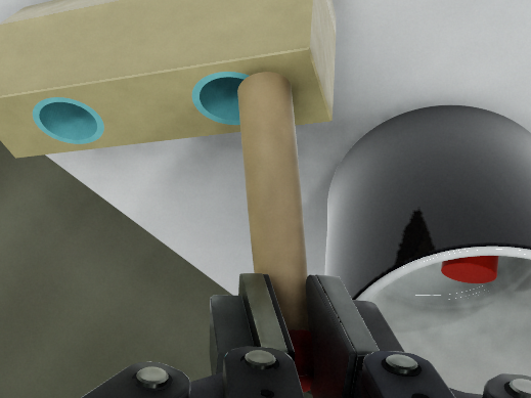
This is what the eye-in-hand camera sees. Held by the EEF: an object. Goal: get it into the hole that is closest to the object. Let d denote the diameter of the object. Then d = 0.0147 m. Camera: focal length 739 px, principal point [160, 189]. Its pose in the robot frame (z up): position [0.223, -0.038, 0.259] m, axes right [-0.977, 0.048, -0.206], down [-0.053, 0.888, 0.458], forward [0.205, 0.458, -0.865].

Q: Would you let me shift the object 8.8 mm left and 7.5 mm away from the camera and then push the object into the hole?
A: No. Tilt the object's back end 8° left, pivoting on its leading end. Then make that move, and push it straight in.
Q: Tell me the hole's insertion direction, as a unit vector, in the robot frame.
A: [0.00, -0.47, -0.88]
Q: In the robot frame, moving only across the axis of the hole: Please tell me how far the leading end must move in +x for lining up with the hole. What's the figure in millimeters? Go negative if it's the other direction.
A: +9.7
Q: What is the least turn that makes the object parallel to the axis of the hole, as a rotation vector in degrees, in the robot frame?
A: [0, 7, -4]
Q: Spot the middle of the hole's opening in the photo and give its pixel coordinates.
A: [231, 99]
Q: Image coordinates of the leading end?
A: [264, 90]
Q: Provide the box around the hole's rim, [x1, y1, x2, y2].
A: [199, 77, 264, 120]
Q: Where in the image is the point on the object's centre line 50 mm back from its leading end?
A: [278, 247]
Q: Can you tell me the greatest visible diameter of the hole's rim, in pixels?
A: 65 px
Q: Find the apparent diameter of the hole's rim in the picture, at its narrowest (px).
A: 43 px
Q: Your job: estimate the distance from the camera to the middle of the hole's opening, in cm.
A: 21.6 cm
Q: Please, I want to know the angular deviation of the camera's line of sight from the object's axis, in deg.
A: 48°
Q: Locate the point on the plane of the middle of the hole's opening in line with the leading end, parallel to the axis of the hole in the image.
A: [264, 85]
